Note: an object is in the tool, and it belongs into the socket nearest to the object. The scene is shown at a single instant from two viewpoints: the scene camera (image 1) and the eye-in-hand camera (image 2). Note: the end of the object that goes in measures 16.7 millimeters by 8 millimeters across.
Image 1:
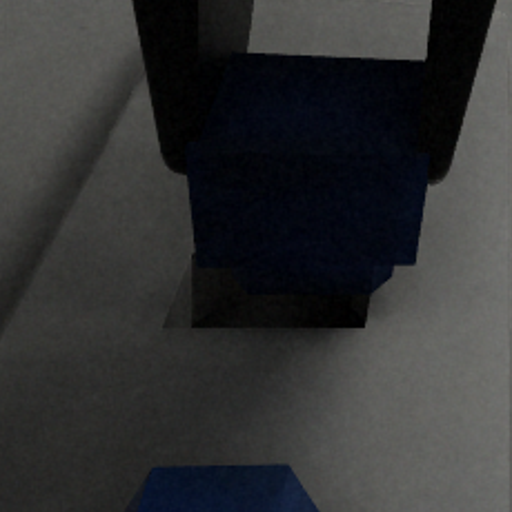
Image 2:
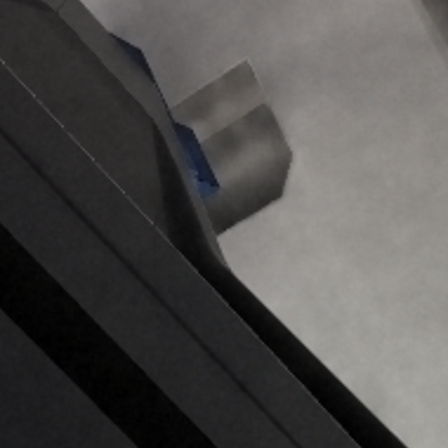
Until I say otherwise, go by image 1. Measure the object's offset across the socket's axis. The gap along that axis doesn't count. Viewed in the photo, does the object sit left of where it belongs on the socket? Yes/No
No

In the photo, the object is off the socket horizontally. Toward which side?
The right side

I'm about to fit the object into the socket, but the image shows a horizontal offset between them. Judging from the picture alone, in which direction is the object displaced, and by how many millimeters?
Right, 3.8 mm.

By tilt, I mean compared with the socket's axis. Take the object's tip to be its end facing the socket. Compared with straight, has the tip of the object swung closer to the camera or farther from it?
farther
